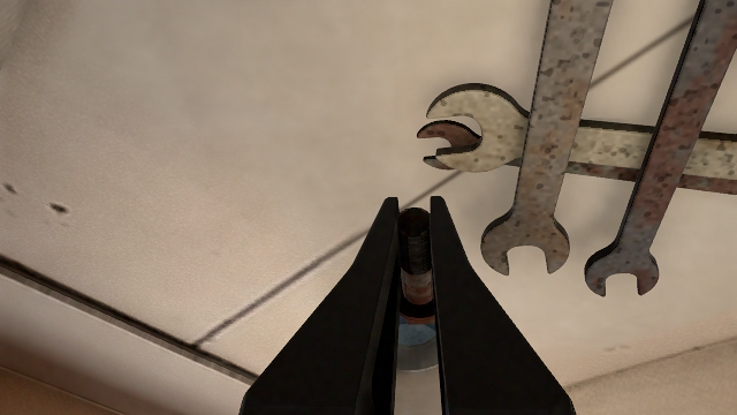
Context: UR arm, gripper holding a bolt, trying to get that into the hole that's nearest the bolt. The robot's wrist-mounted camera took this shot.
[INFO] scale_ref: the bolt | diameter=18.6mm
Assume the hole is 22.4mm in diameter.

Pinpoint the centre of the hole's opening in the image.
(409, 313)
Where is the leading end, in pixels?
(420, 306)
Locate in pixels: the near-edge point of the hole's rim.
(411, 345)
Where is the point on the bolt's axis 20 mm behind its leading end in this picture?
(417, 270)
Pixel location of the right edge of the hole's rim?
(445, 312)
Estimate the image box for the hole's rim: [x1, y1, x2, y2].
[375, 284, 444, 344]
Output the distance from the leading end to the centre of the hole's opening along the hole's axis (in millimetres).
7.1
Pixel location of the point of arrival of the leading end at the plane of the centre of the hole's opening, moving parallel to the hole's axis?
(421, 317)
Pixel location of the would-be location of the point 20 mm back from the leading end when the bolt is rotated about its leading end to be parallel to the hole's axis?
(419, 269)
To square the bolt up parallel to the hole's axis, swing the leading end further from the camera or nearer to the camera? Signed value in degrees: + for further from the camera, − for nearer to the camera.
-1
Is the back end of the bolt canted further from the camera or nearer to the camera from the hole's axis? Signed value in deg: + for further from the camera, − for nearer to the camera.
-1
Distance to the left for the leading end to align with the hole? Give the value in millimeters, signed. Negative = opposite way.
3.6
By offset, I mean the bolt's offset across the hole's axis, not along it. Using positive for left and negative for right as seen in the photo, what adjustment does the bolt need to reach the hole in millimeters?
+3.6 mm
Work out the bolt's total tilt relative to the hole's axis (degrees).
2
